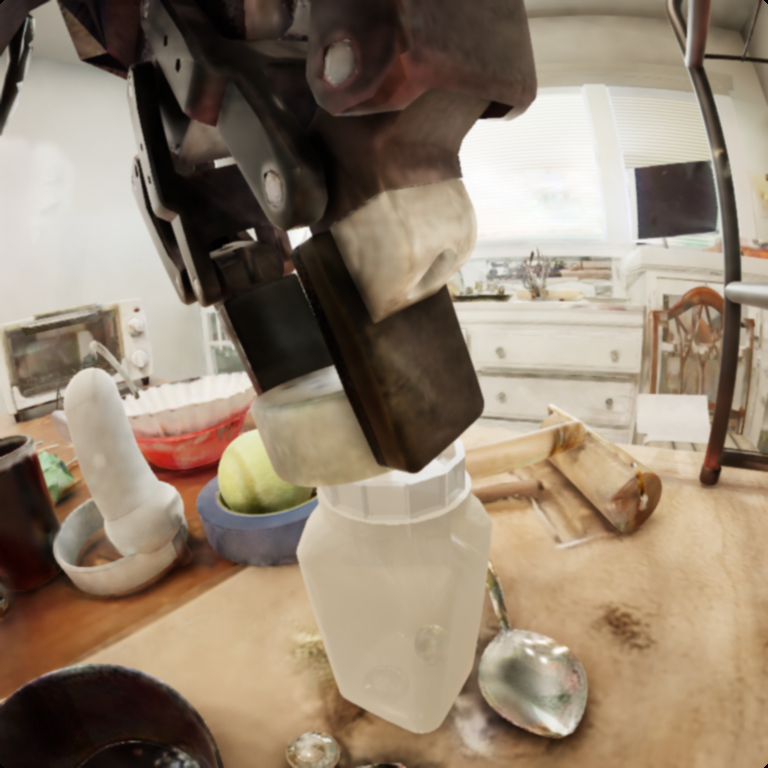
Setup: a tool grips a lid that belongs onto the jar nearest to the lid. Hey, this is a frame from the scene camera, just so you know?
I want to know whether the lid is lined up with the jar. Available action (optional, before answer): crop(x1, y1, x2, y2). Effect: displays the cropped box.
crop(120, 230, 540, 650)
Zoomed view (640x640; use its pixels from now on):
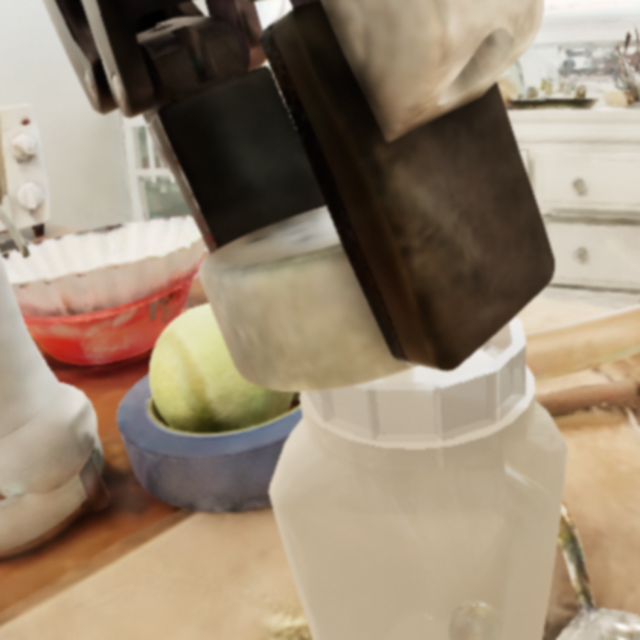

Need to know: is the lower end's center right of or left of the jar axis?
Left

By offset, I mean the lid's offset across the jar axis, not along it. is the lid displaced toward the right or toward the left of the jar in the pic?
toward the left

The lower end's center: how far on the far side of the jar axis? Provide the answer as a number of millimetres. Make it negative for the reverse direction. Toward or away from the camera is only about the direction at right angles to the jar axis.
-6.7

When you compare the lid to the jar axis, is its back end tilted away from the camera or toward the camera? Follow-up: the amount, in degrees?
3° away

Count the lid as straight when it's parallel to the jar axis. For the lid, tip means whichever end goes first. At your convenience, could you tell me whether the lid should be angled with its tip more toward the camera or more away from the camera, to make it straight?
Away

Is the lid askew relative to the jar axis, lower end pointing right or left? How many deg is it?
12° right

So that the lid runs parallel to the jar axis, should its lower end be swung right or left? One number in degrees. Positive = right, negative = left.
-12
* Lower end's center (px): [372, 323]
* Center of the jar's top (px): [413, 335]
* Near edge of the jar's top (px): [422, 390]
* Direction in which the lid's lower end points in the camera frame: [0.28, 0.94, 0.20]
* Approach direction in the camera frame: [0.07, 0.97, 0.24]
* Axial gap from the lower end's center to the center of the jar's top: 5.4 mm
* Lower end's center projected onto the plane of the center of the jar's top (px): [375, 357]
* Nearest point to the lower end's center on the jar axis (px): [410, 302]
